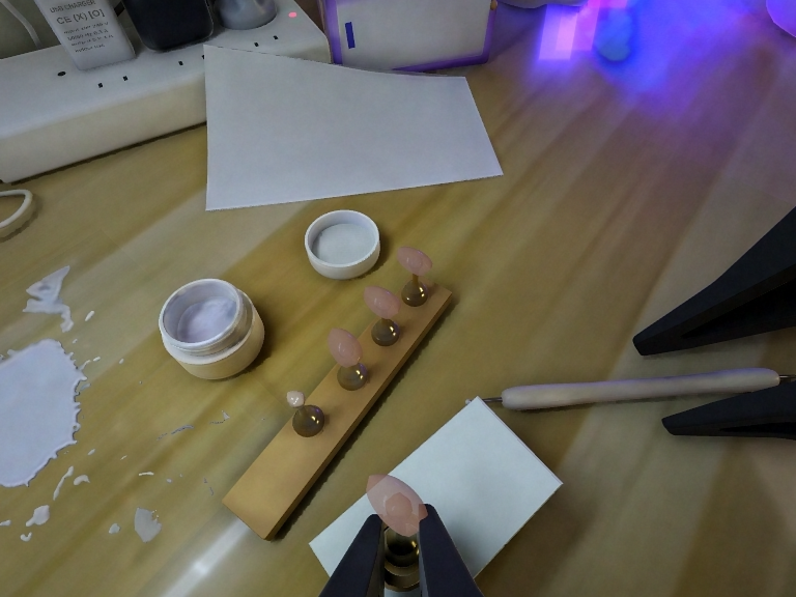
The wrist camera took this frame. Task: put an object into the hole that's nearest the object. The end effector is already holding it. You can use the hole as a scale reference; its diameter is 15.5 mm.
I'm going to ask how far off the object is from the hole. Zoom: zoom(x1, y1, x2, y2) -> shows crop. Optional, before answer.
zoom(330, 457, 470, 597)
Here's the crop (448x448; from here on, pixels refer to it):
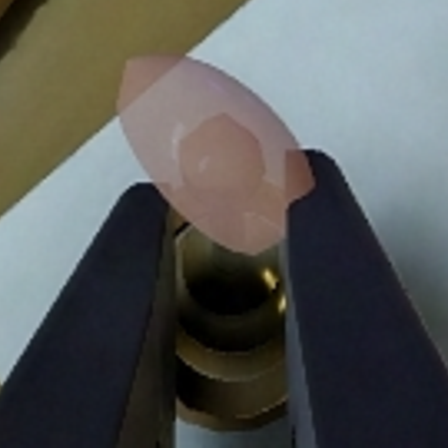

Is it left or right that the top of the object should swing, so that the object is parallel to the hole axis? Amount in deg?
1.9 degrees right

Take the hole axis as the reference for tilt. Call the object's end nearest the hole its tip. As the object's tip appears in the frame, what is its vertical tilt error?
Tip tilted down

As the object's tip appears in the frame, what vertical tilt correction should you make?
Tip tilted up

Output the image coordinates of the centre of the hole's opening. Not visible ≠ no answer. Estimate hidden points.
(229, 297)

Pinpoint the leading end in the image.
(234, 298)

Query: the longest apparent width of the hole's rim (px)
232

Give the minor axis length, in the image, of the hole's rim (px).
201

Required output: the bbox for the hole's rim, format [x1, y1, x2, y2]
[128, 186, 329, 417]

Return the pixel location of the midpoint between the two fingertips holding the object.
(229, 235)

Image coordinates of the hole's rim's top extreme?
(229, 185)

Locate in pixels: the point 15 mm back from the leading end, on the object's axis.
(226, 212)

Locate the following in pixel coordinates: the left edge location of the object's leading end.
(158, 299)

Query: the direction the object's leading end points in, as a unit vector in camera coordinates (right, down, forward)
[0.04, 0.76, 0.65]

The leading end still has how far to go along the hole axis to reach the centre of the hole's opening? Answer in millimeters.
Hard to tell when looking along the axis: about 1 to 14 mm. A side view would settle it.

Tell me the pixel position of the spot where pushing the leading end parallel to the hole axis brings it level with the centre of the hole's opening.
(234, 301)

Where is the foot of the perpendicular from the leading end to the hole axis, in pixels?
(229, 294)
